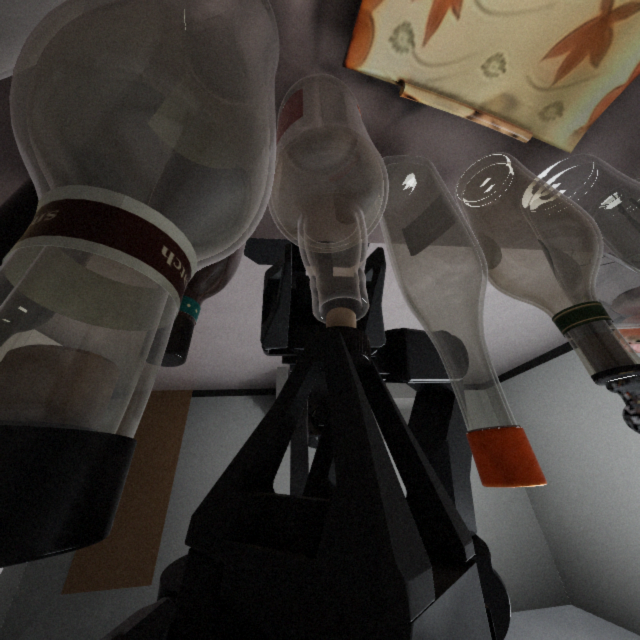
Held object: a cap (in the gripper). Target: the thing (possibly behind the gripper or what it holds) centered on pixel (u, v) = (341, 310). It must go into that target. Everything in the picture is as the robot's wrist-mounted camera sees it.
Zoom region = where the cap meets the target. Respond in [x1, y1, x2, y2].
[290, 270, 390, 370]
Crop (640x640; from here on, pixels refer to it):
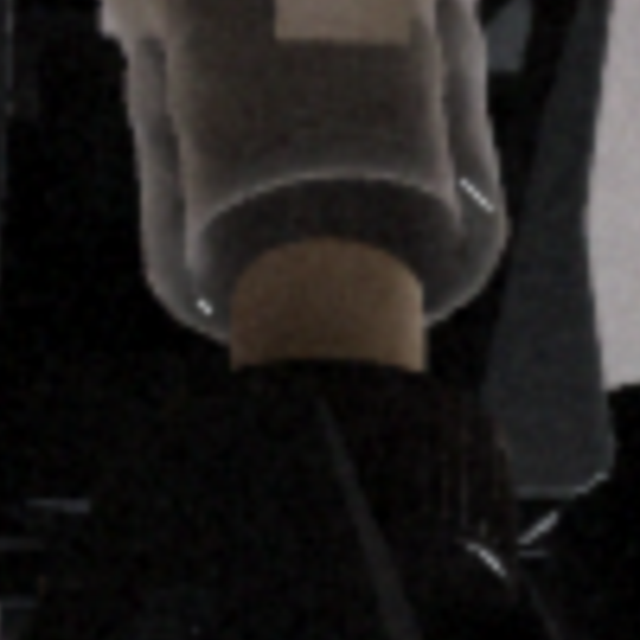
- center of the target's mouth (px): x=326, y=261
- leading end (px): x=327, y=289
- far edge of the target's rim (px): x=334, y=332
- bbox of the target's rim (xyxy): [187, 177, 465, 333]
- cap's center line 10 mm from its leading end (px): x=326, y=395
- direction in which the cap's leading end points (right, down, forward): [0.06, -0.83, 0.55]
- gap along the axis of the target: 3 mm
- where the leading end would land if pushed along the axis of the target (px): x=324, y=260
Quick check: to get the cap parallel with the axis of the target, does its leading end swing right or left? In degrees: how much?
left, 6.1°
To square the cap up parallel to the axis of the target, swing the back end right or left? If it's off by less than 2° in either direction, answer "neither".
right
